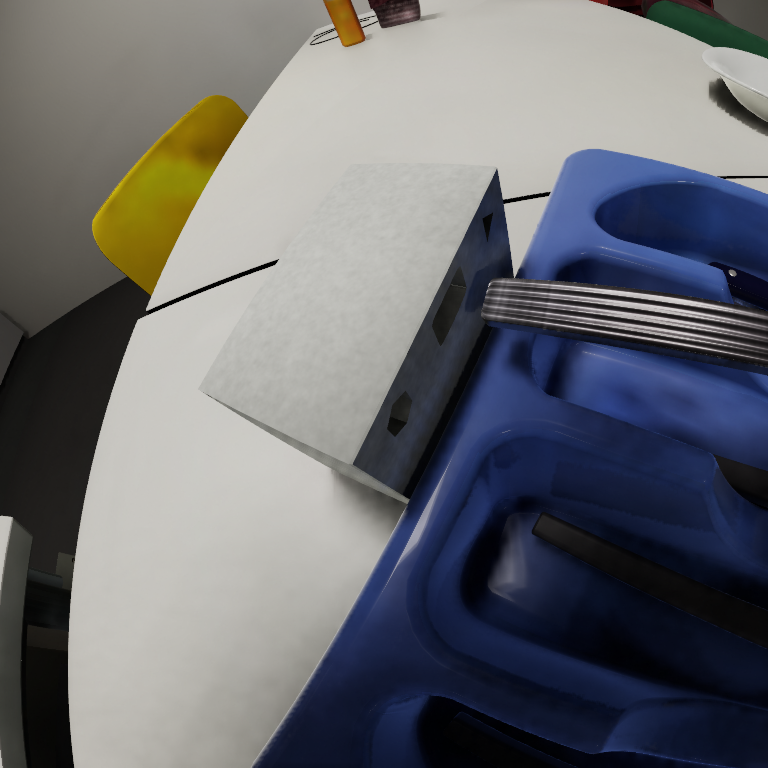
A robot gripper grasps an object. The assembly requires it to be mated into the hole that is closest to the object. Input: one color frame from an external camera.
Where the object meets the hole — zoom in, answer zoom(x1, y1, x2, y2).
zoom(320, 90, 650, 420)
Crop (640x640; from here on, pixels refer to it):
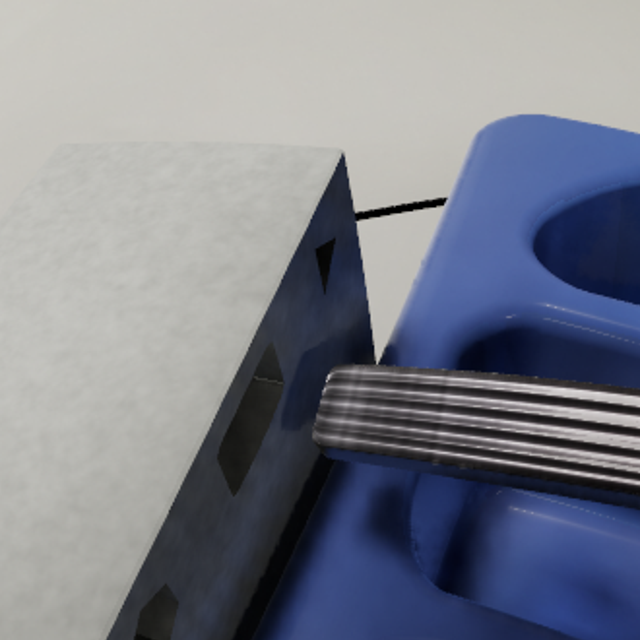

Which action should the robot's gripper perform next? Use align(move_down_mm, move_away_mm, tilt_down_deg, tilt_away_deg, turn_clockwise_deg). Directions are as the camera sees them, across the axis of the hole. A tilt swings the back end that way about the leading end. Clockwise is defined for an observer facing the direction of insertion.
align(3.0, -6.4, 6, 9, 10)

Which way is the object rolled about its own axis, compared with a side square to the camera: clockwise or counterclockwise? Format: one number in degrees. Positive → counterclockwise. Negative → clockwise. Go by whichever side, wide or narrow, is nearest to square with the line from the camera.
-26

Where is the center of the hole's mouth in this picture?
x=253, y=418

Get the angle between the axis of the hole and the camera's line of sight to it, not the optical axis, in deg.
68

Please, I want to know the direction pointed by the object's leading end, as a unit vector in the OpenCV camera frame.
[-0.77, -0.18, 0.61]

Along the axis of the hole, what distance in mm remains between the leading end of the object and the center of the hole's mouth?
7 mm

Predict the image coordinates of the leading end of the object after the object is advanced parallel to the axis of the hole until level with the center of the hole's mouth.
x=276, y=399
